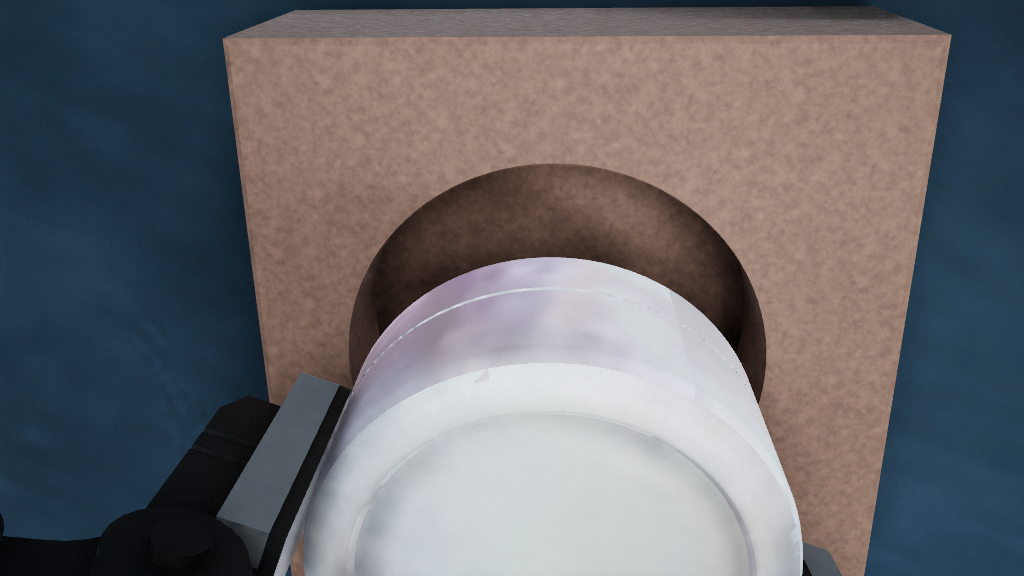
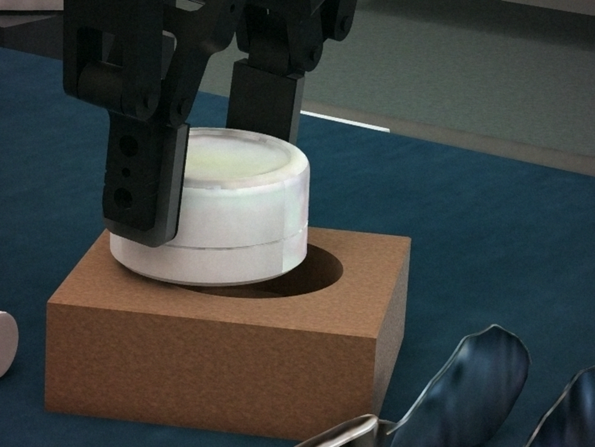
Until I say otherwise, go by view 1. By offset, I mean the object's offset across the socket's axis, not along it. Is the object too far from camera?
Yes

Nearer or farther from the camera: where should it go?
nearer

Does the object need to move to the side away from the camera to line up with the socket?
No
